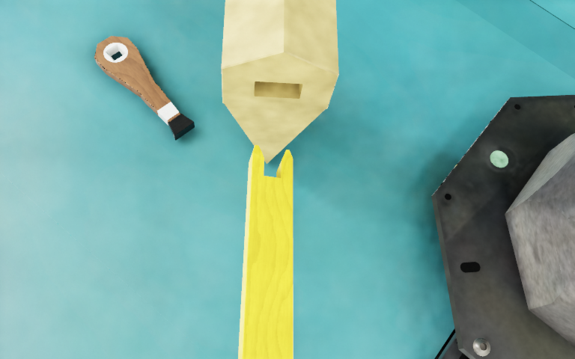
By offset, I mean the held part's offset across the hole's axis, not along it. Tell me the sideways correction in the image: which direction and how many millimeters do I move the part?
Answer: Right, 2.8 mm

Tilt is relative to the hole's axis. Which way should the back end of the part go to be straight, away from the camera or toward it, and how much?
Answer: Away from the camera, 10.7 degrees.

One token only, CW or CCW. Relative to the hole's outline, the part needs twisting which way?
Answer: CCW

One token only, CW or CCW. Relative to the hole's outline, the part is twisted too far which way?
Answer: CW

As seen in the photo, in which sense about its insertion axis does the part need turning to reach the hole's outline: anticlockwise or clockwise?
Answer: anticlockwise

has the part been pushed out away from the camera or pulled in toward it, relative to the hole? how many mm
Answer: pushed out away from the camera, 2.2 mm

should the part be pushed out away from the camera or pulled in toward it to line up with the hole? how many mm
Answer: pulled in toward the camera, 2.2 mm

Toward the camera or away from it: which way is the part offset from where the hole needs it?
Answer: Away
